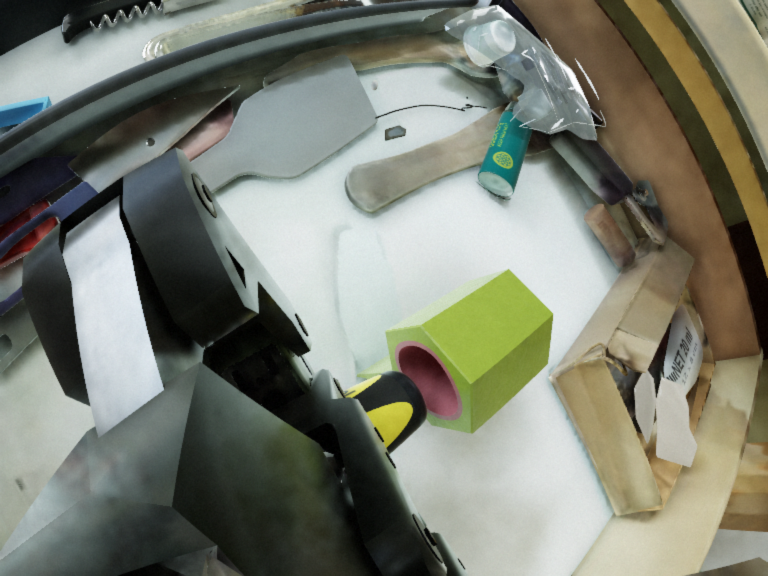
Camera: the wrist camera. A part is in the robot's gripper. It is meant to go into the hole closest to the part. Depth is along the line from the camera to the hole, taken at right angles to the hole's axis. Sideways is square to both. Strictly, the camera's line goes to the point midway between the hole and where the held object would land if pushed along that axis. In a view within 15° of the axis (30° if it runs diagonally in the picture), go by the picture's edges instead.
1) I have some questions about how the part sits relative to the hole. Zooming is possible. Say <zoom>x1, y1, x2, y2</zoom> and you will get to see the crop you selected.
<zoom>350, 310, 510, 470</zoom>
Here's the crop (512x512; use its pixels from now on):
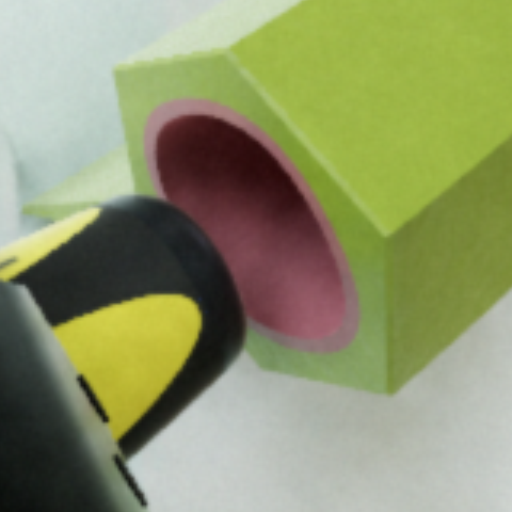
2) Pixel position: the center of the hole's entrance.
(245, 229)
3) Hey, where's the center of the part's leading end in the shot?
(198, 262)
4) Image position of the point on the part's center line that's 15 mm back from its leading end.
(95, 331)
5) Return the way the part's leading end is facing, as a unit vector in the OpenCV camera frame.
[0.78, -0.40, 0.48]
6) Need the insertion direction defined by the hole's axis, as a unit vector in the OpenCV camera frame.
[0.78, -0.41, 0.48]
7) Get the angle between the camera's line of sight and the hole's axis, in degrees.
63.0°
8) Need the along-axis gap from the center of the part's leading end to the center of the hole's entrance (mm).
2.3 mm
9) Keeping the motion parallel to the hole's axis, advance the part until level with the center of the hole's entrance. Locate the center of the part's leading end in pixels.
(213, 251)
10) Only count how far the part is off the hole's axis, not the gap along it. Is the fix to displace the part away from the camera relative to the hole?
No
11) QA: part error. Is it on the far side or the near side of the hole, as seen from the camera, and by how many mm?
Far side, 9.7 mm
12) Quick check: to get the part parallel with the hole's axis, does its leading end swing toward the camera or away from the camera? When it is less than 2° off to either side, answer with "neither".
neither
